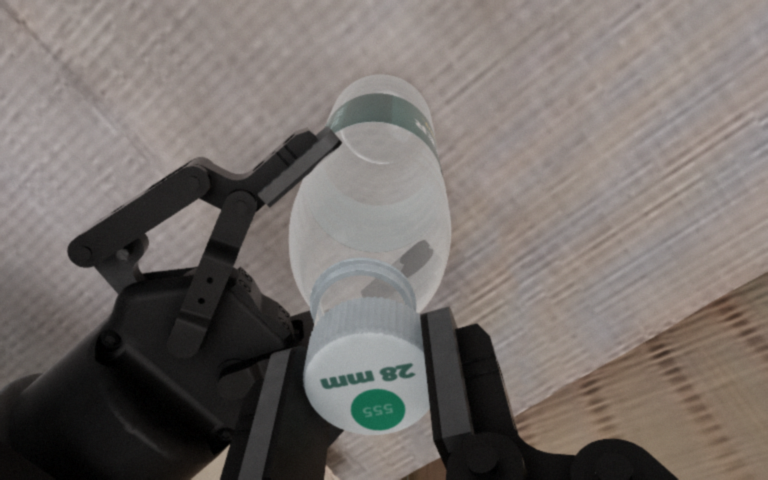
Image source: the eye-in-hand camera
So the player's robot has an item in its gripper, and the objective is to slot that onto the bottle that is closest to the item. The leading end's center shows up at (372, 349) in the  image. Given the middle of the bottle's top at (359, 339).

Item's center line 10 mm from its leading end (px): (371, 377)
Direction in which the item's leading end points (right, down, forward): [0.02, -0.44, 0.90]
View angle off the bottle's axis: 37°
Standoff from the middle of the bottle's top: 15.4 mm
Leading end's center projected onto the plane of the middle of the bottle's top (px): (375, 314)
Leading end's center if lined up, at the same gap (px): (355, 376)
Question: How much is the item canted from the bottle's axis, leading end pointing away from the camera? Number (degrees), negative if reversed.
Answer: 0
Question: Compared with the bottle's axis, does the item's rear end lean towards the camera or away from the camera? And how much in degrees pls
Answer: 0°
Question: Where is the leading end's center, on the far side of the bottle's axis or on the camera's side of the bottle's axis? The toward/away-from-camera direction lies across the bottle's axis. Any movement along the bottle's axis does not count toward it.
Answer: Camera's side
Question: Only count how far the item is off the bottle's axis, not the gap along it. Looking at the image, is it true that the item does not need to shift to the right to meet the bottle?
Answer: Yes
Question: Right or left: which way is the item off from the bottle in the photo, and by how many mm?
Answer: Right, 3.6 mm
